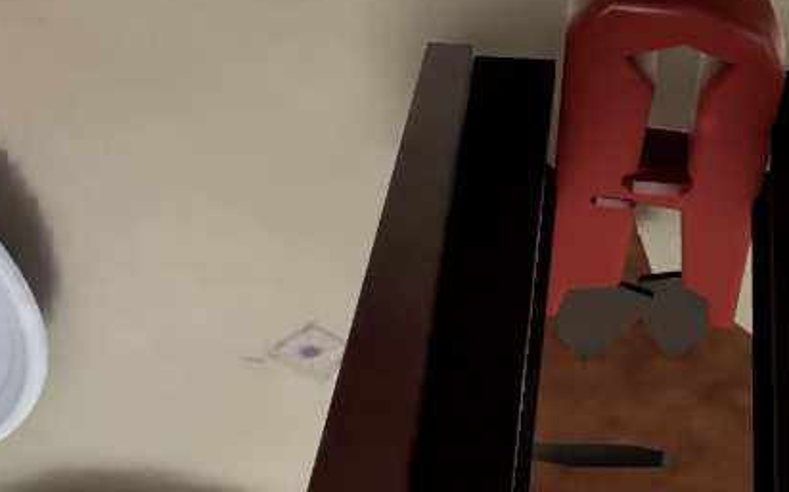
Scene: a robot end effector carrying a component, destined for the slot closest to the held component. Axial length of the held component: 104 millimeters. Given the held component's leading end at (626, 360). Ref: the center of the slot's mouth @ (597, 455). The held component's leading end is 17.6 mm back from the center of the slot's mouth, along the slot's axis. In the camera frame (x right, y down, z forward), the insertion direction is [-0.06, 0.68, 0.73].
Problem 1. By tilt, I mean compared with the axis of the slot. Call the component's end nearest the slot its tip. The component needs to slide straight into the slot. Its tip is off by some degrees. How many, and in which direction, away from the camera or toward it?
18.8 degrees, away from the camera.
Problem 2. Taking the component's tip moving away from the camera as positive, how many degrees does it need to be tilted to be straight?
-18.8°
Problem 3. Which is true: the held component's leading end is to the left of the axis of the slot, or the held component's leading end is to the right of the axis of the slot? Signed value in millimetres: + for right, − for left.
+1.9
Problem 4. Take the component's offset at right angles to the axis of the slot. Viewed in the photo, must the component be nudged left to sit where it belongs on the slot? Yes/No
Yes
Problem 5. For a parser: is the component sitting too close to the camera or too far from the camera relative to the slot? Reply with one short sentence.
It is too far from the camera.
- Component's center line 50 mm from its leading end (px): (648, 237)
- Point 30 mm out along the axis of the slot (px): (615, 338)
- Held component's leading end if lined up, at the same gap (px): (607, 390)
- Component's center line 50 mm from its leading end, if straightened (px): (667, 117)
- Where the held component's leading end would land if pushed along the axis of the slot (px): (614, 426)
